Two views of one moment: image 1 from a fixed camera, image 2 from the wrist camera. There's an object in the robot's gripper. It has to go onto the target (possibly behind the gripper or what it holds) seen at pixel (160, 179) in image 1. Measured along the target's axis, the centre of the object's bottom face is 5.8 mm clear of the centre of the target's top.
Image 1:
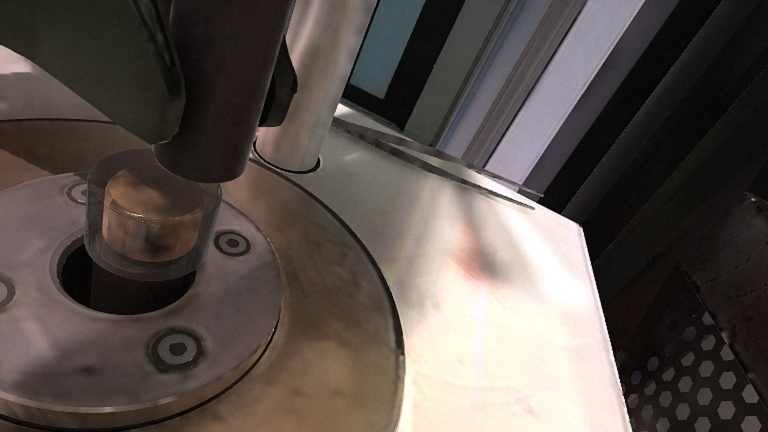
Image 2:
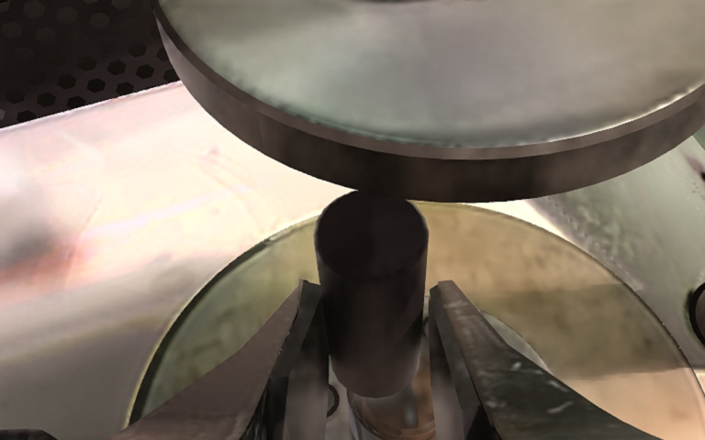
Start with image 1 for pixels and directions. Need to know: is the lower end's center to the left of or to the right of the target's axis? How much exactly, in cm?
right, 0.66 cm
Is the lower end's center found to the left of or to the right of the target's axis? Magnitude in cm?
right, 0.66 cm
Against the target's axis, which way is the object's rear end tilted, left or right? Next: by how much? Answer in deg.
0°
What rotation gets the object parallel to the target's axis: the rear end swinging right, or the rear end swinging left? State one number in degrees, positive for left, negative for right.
0
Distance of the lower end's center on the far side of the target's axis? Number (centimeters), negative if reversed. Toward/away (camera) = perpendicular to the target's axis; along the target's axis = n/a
+0.18
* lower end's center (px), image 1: (200, 158)
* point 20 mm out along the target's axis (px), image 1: (173, 90)
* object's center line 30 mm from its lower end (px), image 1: (231, 12)
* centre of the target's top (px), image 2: (405, 383)
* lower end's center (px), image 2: (375, 357)
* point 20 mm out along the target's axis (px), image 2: (407, 339)
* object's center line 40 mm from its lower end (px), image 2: (371, 248)
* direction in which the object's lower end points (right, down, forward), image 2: [0.04, 0.58, 0.81]
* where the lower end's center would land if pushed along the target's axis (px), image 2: (375, 369)
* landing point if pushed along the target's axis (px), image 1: (195, 180)
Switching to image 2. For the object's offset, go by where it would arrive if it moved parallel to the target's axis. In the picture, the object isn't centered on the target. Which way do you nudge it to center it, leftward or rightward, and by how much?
Rightward, 6.2 mm
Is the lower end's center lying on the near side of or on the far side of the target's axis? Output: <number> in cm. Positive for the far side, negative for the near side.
+0.29
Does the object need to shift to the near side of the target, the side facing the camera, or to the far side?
near
